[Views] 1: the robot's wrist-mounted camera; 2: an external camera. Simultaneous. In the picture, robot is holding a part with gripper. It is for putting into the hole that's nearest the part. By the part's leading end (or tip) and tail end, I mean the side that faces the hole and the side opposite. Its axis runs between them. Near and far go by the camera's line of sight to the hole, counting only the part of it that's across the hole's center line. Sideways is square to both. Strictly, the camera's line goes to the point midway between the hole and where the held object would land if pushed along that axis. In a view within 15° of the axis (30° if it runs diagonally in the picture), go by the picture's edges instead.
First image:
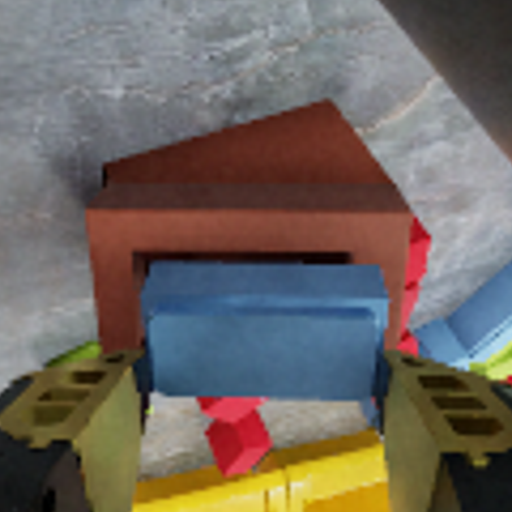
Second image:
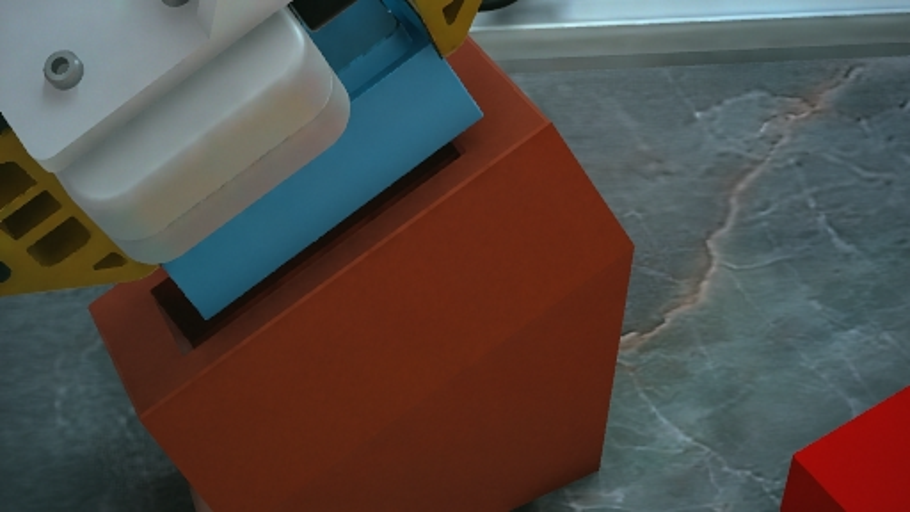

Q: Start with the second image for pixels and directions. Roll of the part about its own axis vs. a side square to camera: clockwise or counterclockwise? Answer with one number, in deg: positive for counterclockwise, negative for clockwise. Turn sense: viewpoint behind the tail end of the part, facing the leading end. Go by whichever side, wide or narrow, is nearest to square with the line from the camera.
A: 0

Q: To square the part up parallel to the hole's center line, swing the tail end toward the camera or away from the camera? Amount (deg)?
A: away, 5°

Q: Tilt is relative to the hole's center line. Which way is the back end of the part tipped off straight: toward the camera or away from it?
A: The back end is tipped toward the camera.

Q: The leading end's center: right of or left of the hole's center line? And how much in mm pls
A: right, 6.8 mm

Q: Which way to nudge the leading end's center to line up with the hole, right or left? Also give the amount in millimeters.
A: left, 6.8 mm
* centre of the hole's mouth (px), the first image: (242, 302)
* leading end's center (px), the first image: (264, 311)
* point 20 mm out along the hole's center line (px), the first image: (238, 333)
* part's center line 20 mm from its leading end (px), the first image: (262, 350)
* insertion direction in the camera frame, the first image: [0.05, -0.42, 0.91]
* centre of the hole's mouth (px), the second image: (304, 222)
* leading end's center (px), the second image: (320, 183)
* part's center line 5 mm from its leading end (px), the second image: (306, 165)
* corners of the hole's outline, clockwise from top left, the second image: (149, 290), (419, 95), (467, 151), (183, 357)
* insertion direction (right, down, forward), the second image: [0.51, 0.72, 0.46]
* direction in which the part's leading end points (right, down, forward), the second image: [0.49, 0.68, 0.54]
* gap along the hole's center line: 4.9 mm
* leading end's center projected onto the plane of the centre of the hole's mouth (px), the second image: (334, 202)
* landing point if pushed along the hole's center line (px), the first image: (265, 304)

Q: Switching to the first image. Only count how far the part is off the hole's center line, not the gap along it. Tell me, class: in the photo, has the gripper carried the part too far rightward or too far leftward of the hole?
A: It has carried it too far rightward.

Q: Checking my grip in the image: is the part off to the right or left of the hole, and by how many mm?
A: Right, 6.9 mm
